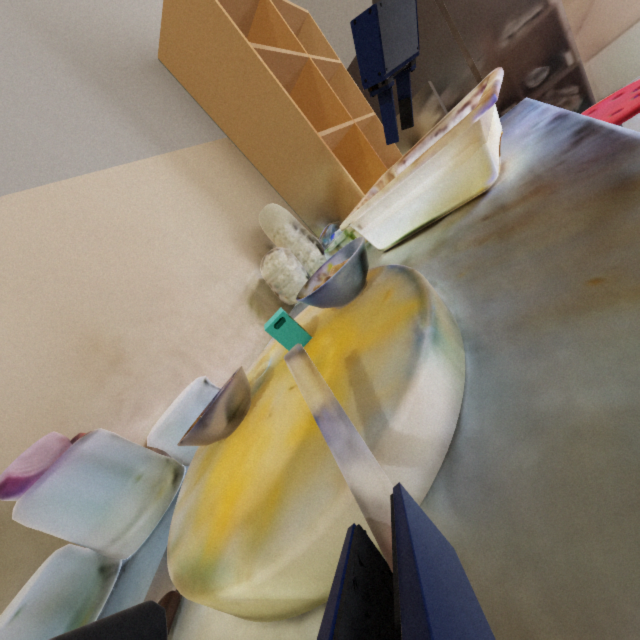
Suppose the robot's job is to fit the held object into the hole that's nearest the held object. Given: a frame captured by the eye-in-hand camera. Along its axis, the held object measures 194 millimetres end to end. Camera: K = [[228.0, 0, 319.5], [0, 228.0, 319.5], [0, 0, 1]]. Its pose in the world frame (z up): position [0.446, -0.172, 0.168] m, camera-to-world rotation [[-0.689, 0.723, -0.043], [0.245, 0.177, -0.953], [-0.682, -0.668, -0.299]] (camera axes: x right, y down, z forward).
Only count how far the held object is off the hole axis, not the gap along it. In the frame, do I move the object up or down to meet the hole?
down
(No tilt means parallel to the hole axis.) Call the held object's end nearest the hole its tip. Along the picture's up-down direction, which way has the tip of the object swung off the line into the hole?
Upward
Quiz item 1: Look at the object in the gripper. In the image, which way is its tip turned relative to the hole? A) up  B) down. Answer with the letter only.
A
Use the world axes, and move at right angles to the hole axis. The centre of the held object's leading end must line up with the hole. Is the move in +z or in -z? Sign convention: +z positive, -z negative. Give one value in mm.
-6
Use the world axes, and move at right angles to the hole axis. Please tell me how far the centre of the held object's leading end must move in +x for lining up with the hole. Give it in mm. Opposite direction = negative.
+4
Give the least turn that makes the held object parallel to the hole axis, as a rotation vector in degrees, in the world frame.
[24, 0, 5]
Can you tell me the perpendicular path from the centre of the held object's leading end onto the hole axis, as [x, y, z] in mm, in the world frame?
[3.7, 0.0, -5.6]
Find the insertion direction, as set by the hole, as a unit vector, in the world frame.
[0.00, -1.00, 0.00]
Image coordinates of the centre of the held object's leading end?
(292, 351)
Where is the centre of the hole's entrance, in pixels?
(279, 323)
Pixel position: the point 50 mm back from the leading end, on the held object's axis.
(320, 400)
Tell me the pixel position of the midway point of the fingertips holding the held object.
(398, 540)
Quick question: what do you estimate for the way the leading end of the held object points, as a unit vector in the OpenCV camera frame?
[-0.44, -0.50, 0.75]
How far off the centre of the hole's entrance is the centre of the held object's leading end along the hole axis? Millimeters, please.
Hard to tell from nearly end-on: probably 141 to 175 mm. A side view would settle it.
